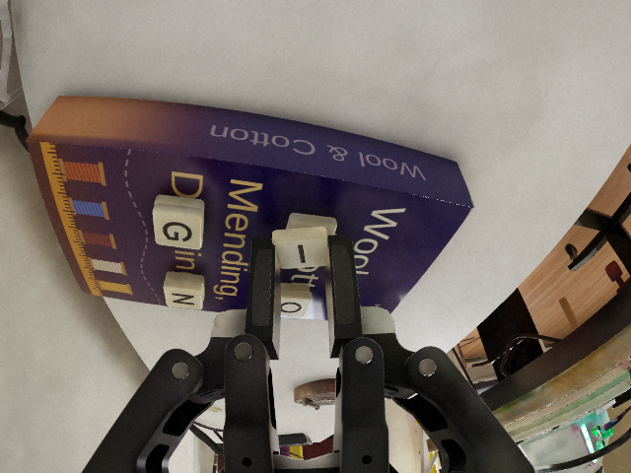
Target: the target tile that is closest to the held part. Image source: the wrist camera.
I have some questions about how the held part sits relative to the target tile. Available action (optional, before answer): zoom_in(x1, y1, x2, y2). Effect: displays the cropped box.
zoom_in(230, 160, 380, 310)
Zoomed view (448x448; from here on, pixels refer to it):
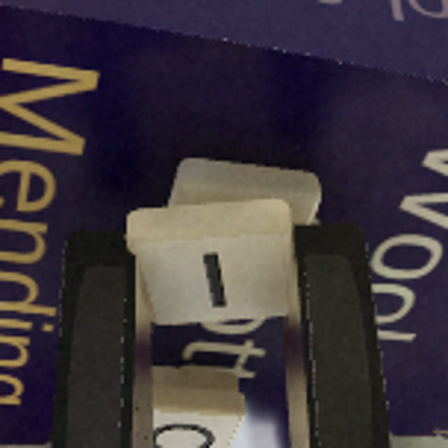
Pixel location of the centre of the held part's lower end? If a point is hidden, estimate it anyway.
x=215, y=252
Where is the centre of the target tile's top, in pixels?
x=237, y=236
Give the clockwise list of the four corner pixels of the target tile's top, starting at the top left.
x=181, y=177, x=326, y=194, x=286, y=287, x=155, y=275
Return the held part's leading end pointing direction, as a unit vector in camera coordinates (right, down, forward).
[-0.04, -0.77, 0.63]
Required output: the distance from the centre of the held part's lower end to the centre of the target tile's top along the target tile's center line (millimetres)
8.9 mm
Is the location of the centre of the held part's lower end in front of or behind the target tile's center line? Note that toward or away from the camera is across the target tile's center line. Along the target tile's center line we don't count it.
In front
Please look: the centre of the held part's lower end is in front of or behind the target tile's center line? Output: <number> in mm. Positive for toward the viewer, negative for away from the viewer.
7.3
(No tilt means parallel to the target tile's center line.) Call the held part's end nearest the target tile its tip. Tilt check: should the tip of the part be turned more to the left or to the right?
left
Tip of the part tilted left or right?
Right
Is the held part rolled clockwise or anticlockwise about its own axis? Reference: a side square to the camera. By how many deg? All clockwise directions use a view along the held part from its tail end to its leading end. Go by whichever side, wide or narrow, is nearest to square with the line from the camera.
Anticlockwise, 6°
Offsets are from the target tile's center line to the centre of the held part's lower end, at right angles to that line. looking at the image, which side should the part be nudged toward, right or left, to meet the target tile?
right
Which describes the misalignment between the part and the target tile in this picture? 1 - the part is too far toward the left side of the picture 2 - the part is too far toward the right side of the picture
1
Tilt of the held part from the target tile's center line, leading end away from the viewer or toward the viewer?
Toward
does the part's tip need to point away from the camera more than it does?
yes
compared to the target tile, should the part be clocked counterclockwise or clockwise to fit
clockwise
